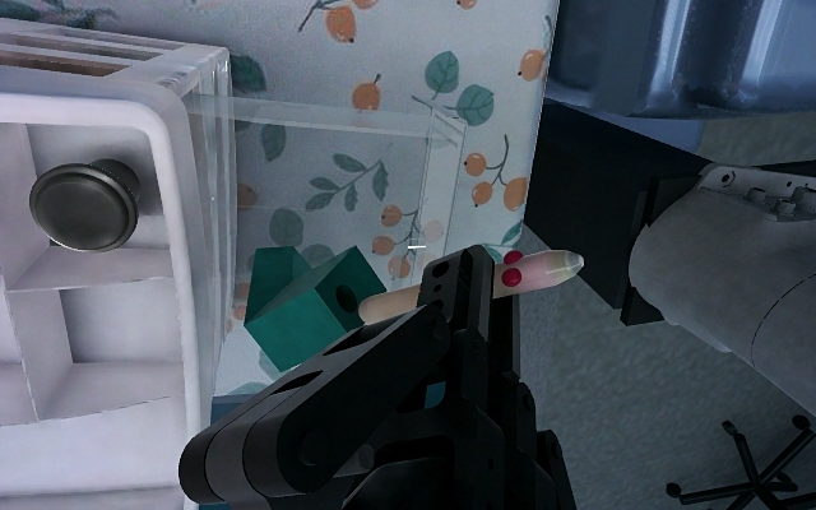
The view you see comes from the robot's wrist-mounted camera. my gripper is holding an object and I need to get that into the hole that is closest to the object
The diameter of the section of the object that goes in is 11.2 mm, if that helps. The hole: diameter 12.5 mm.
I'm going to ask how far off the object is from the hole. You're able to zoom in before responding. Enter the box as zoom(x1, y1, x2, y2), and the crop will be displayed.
zoom(290, 270, 420, 400)
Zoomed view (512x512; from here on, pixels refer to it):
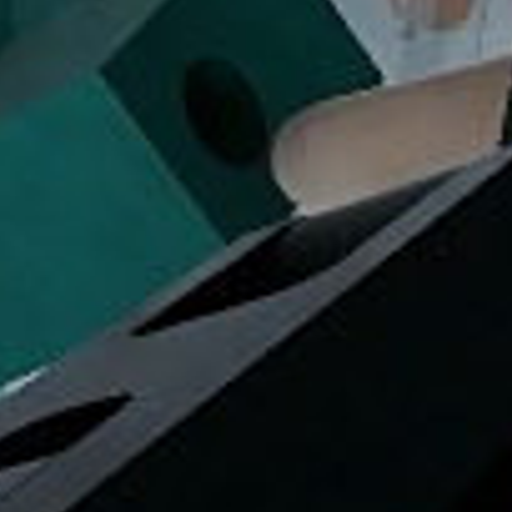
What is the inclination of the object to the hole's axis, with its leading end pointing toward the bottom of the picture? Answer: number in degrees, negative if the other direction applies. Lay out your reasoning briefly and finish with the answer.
Leading end at (286, 166)
20 mm back along its center line: (432, 131)
If it were straight, that would be at (434, 97)
The difference has a component of 29.3 px toward the bottom of the picture
At about 10.14 px/mm, that's 29.3 / 10.14 = 2.9 mm
Its back end leans asin(2.9 / 20) = 8° that way, so its leading end points toward the top of the picture
So: -8
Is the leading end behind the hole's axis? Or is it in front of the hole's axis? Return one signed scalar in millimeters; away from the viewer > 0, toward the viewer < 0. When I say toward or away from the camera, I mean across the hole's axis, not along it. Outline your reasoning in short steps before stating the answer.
Leading end at (286, 166), hole at (225, 111)
Gap along the axis ≈ 3.4 mm
Pushed straight in, it lands at (262, 177)
Its miss has a component of 5.6 px away from the viewer
Scale that way ≈ 5.83 px/mm
Offset = 5.6 / 5.83 = 1.0 mm
So: 1.0
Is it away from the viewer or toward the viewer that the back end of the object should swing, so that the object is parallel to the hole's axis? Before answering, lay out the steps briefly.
Leading end at (286, 166)
20 mm back along its center line: (432, 131)
If it were straight, that would be at (434, 97)
The difference has a component of 13.6 px toward the viewer
At about 5.35 px/mm, that's 13.6 / 5.35 = 2.5 mm
Its back end leans asin(2.5 / 20) = 7° that way, so its leading end points away from the viewer
So: Away
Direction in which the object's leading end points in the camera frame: [-0.77, 0.24, 0.59]
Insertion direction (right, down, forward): [-0.78, 0.40, 0.48]
